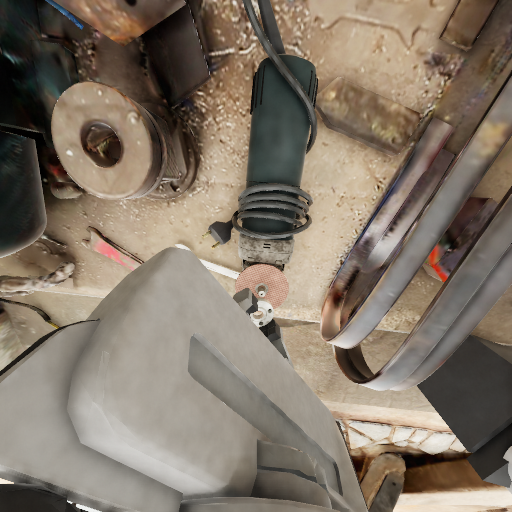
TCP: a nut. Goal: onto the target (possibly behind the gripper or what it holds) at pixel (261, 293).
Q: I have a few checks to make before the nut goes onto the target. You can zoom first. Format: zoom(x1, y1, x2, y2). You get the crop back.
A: zoom(230, 240, 330, 340)
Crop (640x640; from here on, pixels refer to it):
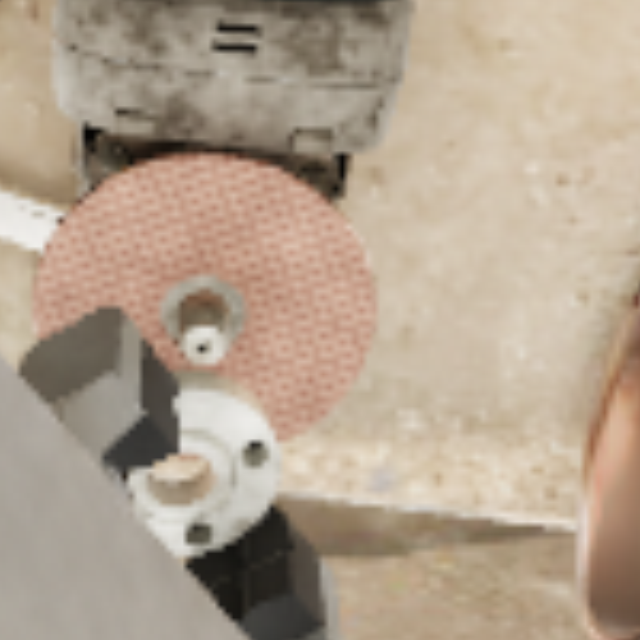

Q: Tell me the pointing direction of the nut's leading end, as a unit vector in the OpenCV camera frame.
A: [-0.12, -0.36, 0.92]

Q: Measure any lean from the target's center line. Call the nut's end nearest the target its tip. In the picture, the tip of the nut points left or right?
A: left

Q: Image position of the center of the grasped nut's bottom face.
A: x=176, y=454

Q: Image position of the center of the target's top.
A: x=203, y=345

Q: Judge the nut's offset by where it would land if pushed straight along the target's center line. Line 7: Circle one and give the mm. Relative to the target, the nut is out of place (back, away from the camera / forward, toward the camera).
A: Forward, toward the camera, 2 mm

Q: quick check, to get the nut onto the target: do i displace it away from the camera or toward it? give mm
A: away from the camera, 2 mm

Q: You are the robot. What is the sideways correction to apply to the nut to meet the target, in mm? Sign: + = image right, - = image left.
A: +4 mm

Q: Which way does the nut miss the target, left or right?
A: left

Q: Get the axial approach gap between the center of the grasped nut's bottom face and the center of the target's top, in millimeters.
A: 35

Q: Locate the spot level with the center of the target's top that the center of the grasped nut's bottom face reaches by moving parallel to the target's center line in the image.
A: x=180, y=333

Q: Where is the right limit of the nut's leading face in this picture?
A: x=275, y=447
